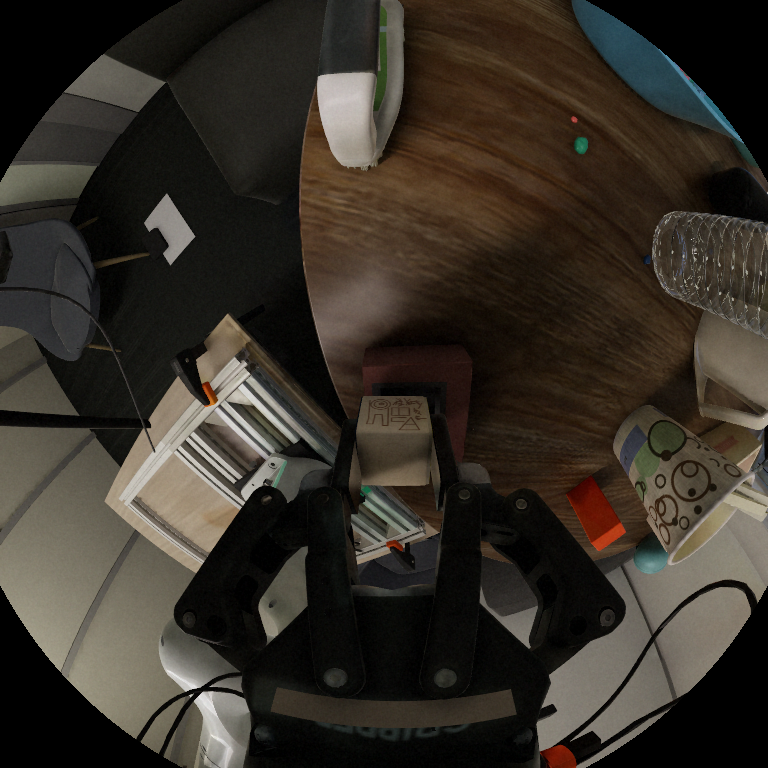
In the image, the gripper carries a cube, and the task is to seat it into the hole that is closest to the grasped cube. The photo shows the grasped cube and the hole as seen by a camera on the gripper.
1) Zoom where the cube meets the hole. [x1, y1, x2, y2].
[300, 340, 460, 500]
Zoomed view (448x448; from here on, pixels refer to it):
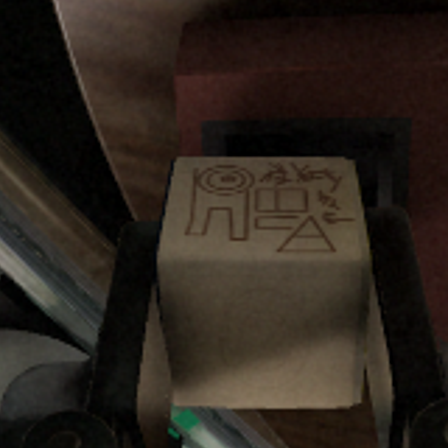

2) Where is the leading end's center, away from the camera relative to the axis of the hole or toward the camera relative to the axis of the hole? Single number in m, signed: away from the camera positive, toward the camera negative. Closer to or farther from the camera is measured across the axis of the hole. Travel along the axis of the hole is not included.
-0.0025

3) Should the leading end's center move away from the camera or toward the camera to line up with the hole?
Away

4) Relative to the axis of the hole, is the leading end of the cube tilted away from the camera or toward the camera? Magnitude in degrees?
1 degree away

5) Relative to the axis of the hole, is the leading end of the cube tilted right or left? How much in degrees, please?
0 degrees

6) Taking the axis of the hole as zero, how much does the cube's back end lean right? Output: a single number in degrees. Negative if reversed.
0

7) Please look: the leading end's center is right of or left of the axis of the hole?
Left

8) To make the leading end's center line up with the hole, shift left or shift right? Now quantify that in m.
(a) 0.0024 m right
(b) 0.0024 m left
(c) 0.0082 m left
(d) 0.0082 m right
d

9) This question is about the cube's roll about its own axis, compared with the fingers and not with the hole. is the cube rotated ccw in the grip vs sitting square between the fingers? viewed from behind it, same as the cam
no

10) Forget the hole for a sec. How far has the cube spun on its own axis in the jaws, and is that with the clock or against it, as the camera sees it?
2 degrees with the clock
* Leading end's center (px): (264, 228)
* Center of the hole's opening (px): (308, 206)
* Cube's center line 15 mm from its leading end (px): (264, 278)
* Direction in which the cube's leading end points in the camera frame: [0.03, -0.44, 0.90]
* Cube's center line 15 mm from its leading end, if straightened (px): (265, 279)
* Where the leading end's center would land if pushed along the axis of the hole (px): (264, 198)
